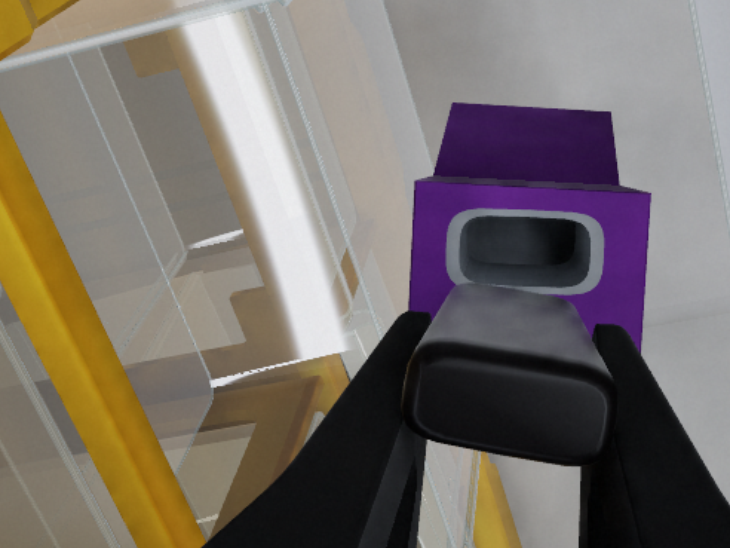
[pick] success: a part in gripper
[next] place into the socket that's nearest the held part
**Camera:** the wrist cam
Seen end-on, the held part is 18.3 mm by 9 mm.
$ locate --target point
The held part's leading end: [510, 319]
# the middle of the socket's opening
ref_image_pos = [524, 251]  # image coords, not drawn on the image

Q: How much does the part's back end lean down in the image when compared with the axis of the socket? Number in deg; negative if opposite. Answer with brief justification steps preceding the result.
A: Leading end at [510, 319]
50 mm back along its center line: [509, 387]
If it were straight, that would be at [514, 403]
The difference has a component of 15.7 px up in the image
At about 10.8 px/mm, that's 15.7 / 10.8 = 1.5 mm
Its back end leans asin(1.5 / 50) = 2° that way, so its leading end points down in the image
Answer: -2

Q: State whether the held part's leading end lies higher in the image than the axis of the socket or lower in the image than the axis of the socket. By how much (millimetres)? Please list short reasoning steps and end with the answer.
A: Leading end at [510, 319], socket at [524, 251]
Gap along the axis ≈ 14.4 mm
Pushed straight in, it lands at [509, 305]
Its miss has a component of 53.7 px down in the image
Scale that way ≈ 6.55 px/mm
Offset = 53.7 / 6.55 = 8.2 mm
Answer: 8.2 mm lower

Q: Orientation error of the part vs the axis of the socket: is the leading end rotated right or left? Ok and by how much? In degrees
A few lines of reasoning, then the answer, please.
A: Leading end at [510, 319]
50 mm back along its center line: [509, 387]
If it were straight, that would be at [514, 403]
The difference has a component of 5.3 px left
At about 10.95 px/mm, that's 5.3 / 10.95 = 0.5 mm
Its back end leans asin(0.5 / 50) = 1° that way, so its leading end points right
Answer: 1° right

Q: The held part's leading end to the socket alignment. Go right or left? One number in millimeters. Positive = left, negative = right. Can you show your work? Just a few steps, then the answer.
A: Leading end at [510, 319], socket at [524, 251]
Gap along the axis ≈ 14.4 mm
Pushed straight in, it lands at [509, 305]
Its miss has a component of 14.5 px left
Scale that way ≈ 6.59 px/mm
Offset = 14.5 / 6.59 = 2.2 mm
Answer: -2.2

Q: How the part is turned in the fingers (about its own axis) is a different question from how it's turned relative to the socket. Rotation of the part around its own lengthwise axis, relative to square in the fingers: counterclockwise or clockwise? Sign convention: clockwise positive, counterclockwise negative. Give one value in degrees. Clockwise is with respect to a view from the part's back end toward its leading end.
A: 7

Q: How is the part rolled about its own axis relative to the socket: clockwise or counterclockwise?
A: clockwise

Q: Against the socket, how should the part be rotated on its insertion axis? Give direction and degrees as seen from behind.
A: Anticlockwise 7°

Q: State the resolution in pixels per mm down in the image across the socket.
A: 6.6

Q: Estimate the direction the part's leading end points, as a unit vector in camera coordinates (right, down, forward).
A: [0.06, -0.04, 1.00]

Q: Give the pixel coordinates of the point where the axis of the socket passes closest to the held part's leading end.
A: [526, 261]
